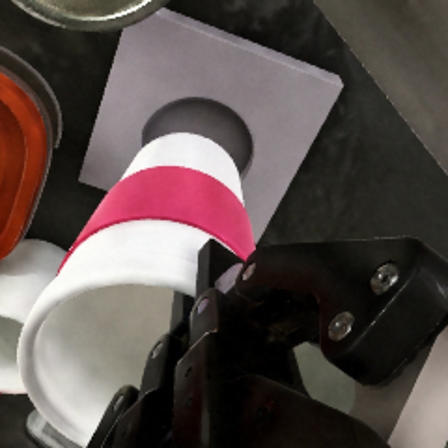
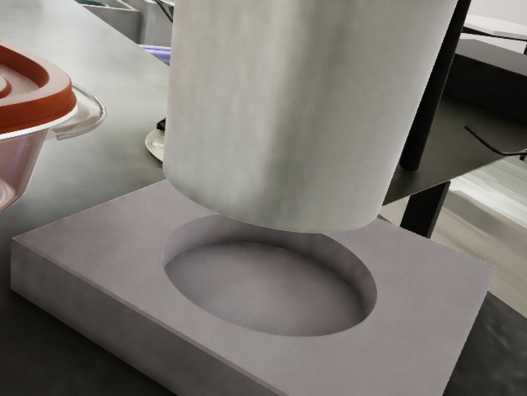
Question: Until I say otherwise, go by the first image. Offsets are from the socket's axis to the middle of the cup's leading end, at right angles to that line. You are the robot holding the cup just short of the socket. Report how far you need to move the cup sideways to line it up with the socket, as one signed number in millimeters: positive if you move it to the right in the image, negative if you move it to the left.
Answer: +4.3 mm
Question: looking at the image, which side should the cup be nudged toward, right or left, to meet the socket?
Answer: right
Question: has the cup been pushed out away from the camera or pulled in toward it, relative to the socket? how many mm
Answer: pushed out away from the camera, 7.7 mm
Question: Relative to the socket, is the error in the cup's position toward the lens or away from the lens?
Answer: Away from the lens
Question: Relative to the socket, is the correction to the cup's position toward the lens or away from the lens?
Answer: Toward the lens
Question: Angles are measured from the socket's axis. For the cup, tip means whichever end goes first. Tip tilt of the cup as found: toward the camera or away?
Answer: As found, the tip is tilted 4° away from the camera.
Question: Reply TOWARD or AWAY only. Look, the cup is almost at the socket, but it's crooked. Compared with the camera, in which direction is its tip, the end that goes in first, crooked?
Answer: AWAY
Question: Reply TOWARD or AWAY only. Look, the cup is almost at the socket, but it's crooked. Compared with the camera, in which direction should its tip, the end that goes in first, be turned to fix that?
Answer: TOWARD
